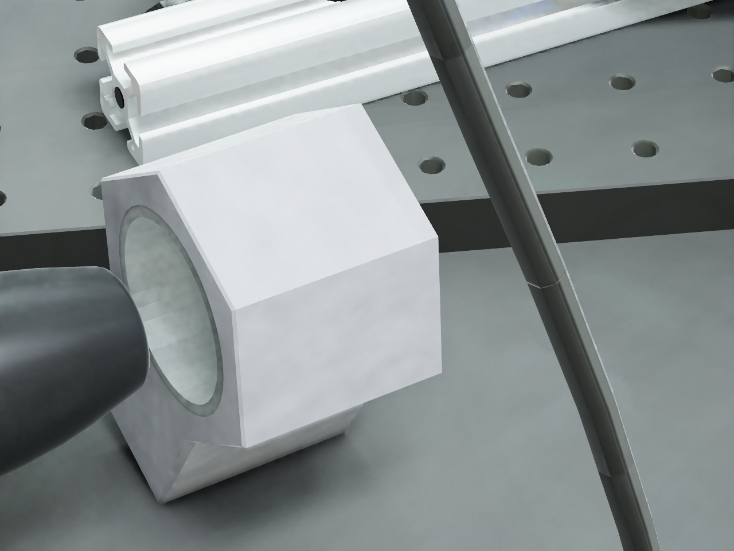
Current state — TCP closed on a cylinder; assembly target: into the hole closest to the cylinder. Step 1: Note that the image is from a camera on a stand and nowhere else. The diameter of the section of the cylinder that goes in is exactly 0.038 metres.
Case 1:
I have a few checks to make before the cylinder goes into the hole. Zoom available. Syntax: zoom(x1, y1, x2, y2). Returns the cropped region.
zoom(0, 140, 320, 460)
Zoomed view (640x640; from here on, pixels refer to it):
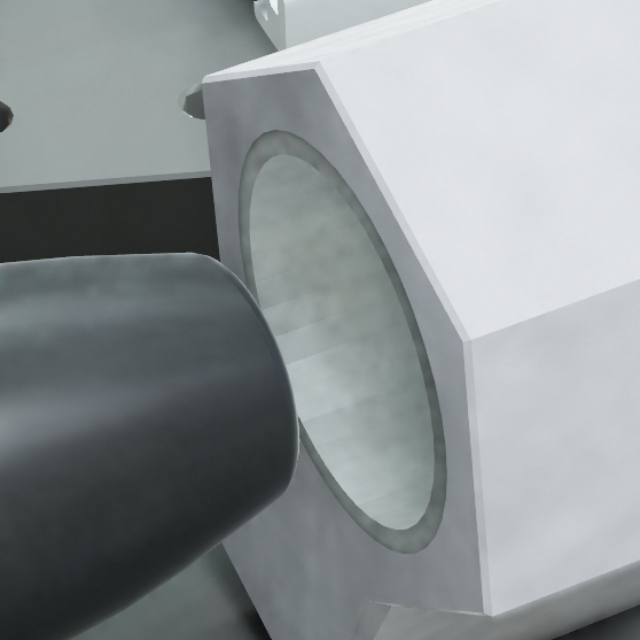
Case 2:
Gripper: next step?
It's lined up and straight, so push it straight in.
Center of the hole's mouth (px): (339, 343)
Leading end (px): (246, 371)
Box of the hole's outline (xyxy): [250, 155, 434, 528]
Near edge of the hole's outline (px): (406, 319)
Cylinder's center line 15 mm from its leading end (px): (107, 421)
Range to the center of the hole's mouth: 55.7 cm
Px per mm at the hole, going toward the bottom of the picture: 10.3
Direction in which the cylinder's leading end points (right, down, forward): [0.85, -0.31, 0.43]
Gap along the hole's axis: 10 mm
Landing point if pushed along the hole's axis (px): (338, 338)
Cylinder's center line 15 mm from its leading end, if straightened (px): (106, 421)
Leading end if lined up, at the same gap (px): (247, 376)
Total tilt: 2°
